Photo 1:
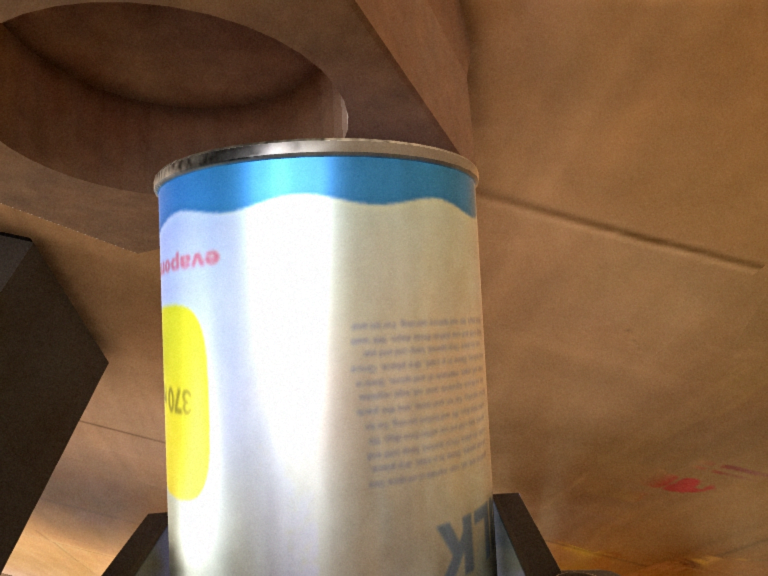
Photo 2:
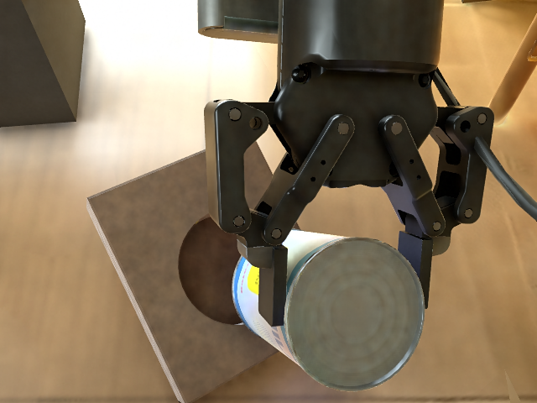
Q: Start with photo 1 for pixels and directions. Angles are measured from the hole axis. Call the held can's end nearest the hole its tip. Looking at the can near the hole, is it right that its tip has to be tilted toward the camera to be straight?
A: No

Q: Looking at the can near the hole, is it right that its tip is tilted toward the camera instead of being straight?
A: Yes

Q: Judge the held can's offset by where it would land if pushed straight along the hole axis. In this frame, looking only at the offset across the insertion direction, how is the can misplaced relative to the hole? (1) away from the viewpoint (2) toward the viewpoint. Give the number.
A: 1

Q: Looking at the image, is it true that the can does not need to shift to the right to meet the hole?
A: Yes

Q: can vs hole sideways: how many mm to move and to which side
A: 33 mm, left

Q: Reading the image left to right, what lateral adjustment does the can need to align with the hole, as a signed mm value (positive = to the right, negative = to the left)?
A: -33 mm

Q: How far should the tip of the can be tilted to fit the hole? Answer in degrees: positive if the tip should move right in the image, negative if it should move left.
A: +2.0°

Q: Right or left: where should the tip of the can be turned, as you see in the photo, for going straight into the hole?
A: right

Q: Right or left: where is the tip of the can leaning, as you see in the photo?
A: left
